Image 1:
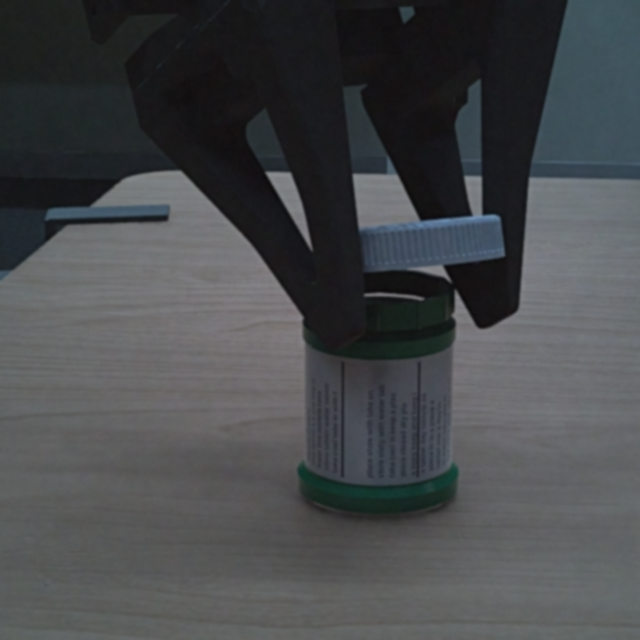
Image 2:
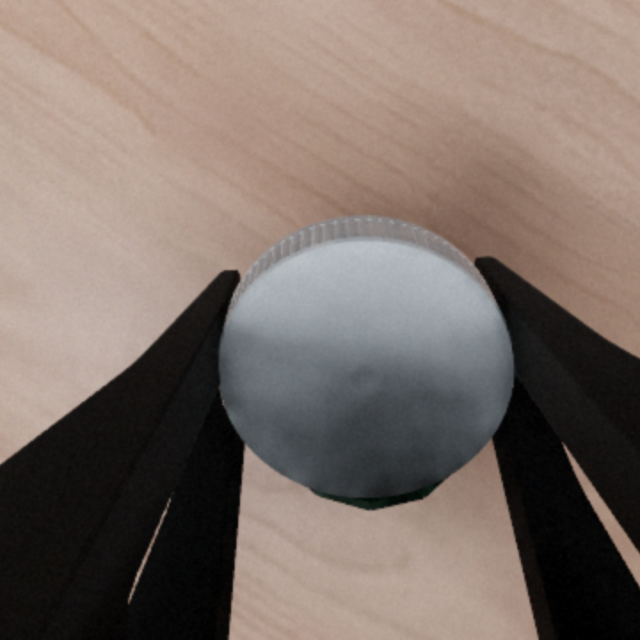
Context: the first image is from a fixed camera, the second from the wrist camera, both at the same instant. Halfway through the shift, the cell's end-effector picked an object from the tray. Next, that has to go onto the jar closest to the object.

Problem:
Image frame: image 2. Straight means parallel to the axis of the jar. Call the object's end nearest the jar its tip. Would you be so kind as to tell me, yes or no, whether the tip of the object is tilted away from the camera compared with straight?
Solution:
No
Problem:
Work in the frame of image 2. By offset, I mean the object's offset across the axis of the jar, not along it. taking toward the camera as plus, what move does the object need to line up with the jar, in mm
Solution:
-12.8 mm
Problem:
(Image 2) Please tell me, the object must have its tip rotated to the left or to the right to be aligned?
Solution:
To the left.
